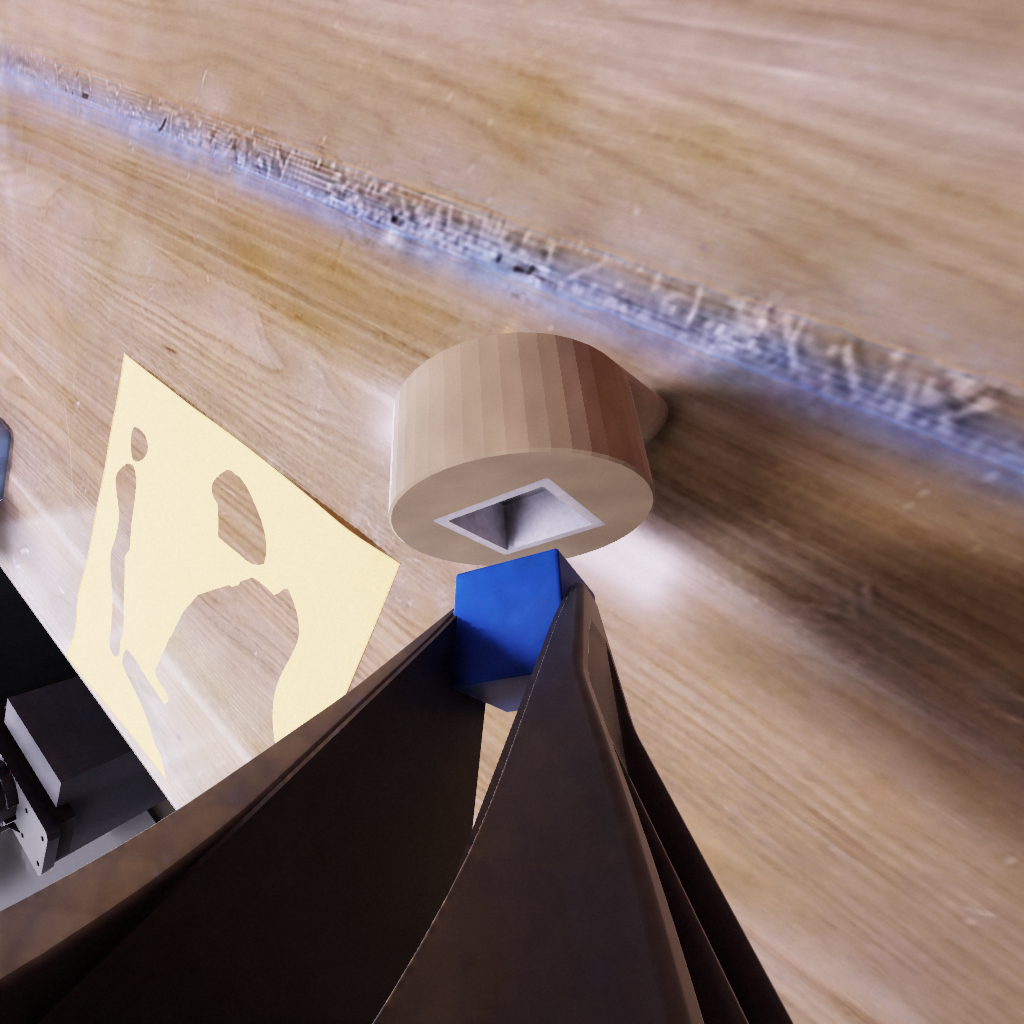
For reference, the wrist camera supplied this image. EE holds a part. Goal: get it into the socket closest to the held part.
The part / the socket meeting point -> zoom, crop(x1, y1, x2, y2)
crop(380, 400, 690, 710)
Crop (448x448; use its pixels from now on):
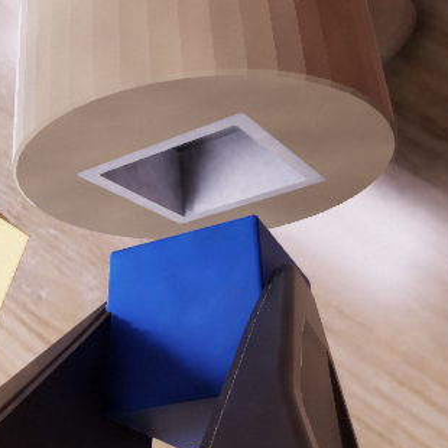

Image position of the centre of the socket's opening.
(206, 177)

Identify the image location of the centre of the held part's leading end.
(213, 265)

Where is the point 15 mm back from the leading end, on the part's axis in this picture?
(217, 354)

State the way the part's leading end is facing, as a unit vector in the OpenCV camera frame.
[-0.02, -0.81, 0.59]

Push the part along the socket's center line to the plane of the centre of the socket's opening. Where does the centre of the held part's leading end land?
(204, 165)

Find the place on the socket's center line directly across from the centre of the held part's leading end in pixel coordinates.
(215, 274)

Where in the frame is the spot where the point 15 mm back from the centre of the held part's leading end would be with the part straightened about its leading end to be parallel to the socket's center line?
(222, 358)

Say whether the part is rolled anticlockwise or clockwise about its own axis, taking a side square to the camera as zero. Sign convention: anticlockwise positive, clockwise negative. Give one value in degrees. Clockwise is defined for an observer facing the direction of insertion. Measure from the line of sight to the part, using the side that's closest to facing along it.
24

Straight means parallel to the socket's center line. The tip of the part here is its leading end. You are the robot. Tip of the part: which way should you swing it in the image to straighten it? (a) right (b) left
b

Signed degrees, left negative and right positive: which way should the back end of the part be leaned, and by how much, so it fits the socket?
+3°

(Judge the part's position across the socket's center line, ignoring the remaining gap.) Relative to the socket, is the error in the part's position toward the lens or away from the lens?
Toward the lens

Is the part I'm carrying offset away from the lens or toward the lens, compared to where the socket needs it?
It's offset toward the lens.

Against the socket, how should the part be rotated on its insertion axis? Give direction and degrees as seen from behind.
Anticlockwise 7°

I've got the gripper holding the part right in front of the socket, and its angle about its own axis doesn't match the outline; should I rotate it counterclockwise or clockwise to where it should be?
Rotate it 7° counterclockwise.

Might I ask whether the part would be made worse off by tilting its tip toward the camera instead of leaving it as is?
No

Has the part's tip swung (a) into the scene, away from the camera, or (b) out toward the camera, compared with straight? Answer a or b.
a
